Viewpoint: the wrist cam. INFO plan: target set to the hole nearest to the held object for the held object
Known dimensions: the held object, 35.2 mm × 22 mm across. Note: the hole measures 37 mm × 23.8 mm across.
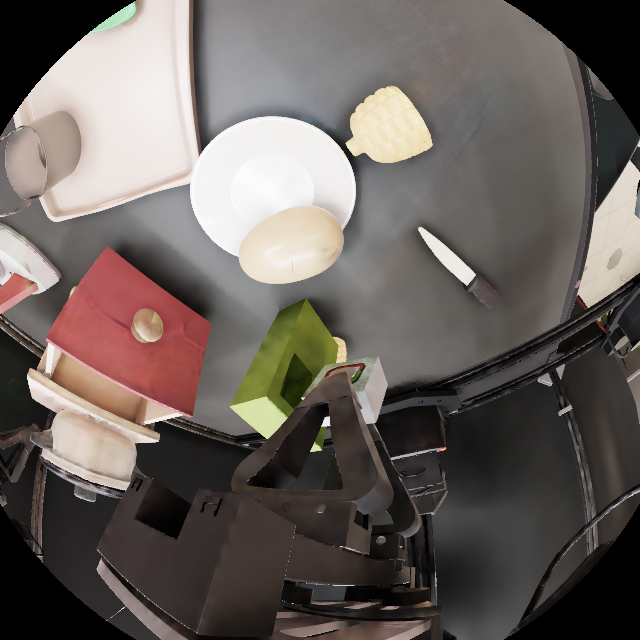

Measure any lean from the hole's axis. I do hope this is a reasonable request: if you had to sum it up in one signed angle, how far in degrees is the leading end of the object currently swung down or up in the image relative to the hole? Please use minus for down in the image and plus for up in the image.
+9°
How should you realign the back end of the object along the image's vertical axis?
Tilt it up
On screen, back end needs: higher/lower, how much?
Higher, 9°
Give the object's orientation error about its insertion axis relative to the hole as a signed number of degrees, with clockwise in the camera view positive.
15°
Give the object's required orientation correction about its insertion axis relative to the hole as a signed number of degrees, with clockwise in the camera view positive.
-15°
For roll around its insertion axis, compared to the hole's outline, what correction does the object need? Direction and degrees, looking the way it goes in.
Counterclockwise 15°
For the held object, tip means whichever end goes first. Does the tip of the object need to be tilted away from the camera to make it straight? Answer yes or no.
no
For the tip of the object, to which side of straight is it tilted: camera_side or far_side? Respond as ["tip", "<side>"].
["tip", "far_side"]
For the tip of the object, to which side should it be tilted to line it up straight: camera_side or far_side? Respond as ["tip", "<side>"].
["tip", "camera_side"]
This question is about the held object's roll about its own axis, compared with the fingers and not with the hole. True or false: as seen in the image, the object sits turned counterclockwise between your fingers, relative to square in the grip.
False
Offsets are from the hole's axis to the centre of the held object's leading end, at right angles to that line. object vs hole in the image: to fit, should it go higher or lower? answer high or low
high
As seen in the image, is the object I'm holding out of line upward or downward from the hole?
downward
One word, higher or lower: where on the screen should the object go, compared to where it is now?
higher
